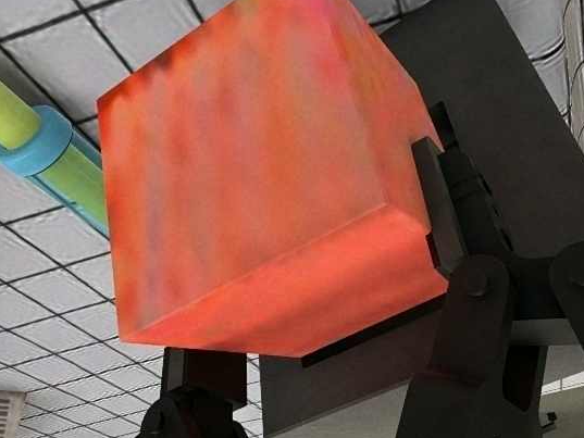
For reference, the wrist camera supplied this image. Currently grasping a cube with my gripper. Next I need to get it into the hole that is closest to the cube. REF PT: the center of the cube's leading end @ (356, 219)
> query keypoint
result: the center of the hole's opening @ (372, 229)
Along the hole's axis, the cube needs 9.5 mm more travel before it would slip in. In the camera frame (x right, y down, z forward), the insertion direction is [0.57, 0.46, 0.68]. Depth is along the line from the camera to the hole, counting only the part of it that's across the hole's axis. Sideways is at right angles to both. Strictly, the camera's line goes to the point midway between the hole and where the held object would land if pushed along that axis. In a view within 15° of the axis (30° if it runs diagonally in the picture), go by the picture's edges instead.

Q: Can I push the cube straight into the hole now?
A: No. Tilt the cube's rear end 4 degrees up in the image and 11 degrees away from the camera, pivoting on its leading end. Then slide it straight in.
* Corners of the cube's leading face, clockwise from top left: (251, 180), (416, 83), (499, 270), (293, 361)
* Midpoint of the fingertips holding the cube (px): (313, 223)
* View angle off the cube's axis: 33 degrees
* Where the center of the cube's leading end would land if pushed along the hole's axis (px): (372, 230)
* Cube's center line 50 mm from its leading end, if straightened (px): (253, 142)
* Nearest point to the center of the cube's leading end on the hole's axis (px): (357, 218)
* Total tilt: 12 degrees
